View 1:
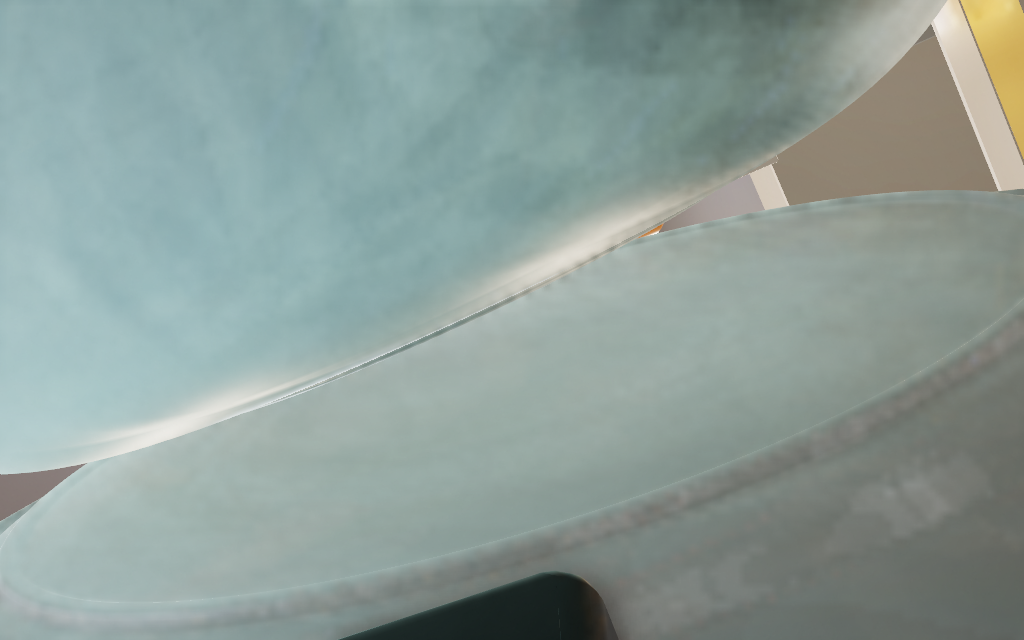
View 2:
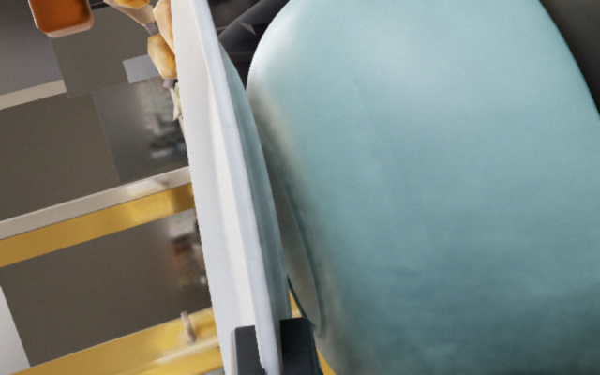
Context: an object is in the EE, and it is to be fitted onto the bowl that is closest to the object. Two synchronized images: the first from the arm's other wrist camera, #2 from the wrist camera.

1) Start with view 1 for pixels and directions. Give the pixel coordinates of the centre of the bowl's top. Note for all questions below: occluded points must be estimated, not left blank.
(469, 283)
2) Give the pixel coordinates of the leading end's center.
(521, 350)
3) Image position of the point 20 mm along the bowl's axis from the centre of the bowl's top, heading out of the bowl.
(539, 432)
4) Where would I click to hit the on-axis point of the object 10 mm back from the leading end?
(545, 425)
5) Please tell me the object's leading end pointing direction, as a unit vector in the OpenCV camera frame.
[-0.30, -0.94, -0.18]
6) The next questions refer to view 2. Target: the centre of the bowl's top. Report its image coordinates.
(283, 234)
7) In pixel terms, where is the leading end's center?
(252, 244)
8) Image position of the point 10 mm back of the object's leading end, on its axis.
(224, 249)
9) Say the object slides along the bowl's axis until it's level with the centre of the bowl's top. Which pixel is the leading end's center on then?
(281, 235)
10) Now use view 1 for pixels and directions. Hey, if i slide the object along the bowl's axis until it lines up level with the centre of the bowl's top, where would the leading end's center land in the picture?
(485, 273)
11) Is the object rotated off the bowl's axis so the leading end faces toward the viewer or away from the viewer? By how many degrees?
Toward, 3°
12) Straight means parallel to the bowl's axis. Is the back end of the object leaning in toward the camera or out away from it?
away
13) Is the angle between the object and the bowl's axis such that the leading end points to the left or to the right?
Right
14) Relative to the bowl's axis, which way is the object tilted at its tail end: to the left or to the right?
Left
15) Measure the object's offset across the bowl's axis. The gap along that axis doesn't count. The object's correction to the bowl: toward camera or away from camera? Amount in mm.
Toward camera, 3.5 mm.
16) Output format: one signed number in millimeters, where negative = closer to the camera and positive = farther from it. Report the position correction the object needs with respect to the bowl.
-3.5
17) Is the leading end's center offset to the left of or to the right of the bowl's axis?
Right
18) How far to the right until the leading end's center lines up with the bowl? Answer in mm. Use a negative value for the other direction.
-2.2
